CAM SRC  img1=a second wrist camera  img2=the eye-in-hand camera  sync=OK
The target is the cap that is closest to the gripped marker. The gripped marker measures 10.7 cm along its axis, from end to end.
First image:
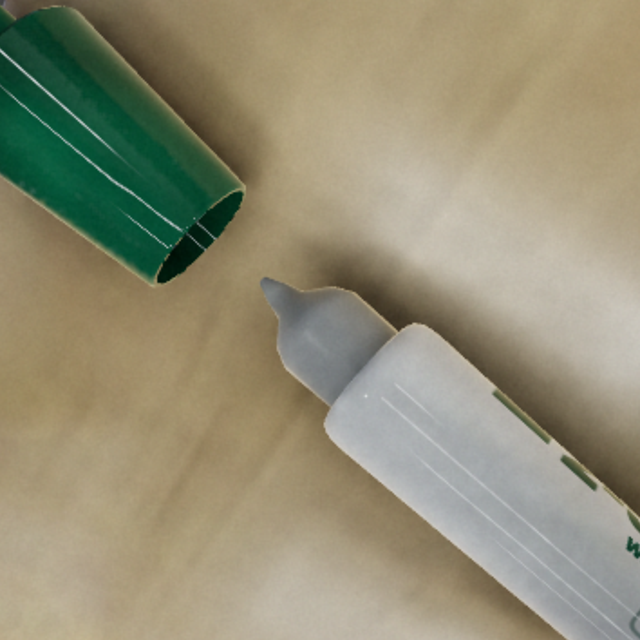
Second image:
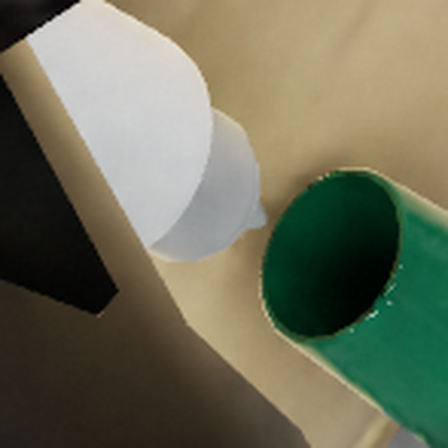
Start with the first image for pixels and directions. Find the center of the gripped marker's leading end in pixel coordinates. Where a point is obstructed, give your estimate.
(262, 280)
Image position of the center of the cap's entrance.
(200, 237)
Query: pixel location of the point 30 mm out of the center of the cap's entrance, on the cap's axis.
(414, 423)
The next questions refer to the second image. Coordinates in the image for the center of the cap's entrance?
(330, 254)
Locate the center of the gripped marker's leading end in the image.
(261, 220)
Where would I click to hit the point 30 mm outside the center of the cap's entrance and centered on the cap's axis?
(69, 83)
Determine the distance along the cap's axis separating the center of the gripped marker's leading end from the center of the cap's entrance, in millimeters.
7
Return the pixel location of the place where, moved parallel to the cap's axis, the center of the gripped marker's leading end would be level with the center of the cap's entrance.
(320, 258)
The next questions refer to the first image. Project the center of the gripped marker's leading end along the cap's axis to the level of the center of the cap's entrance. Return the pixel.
(206, 231)
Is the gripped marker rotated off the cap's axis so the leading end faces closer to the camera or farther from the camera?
farther
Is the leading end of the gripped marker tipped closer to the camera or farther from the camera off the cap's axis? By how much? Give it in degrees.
6° farther
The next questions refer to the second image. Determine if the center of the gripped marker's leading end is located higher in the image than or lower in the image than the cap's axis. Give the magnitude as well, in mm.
1 mm lower
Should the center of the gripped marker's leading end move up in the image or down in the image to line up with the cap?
up
